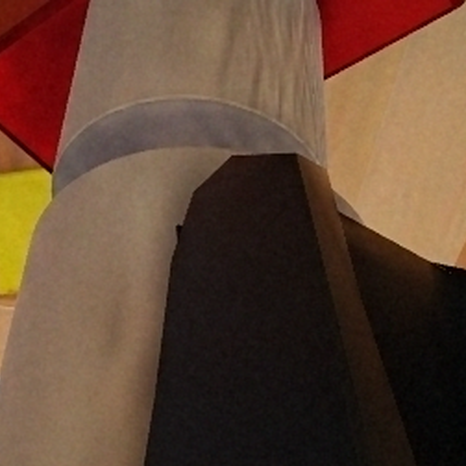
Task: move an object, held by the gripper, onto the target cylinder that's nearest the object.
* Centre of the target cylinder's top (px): (188, 209)
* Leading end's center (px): (201, 274)
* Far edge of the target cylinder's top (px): (182, 297)
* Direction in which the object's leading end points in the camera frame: [0.09, -0.77, 0.64]
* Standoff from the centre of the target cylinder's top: 0.0167 m
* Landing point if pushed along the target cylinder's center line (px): (210, 137)
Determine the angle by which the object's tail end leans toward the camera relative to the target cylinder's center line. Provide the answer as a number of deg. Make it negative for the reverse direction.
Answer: +1
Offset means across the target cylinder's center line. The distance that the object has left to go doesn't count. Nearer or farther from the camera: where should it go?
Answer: farther
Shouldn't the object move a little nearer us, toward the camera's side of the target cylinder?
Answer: No
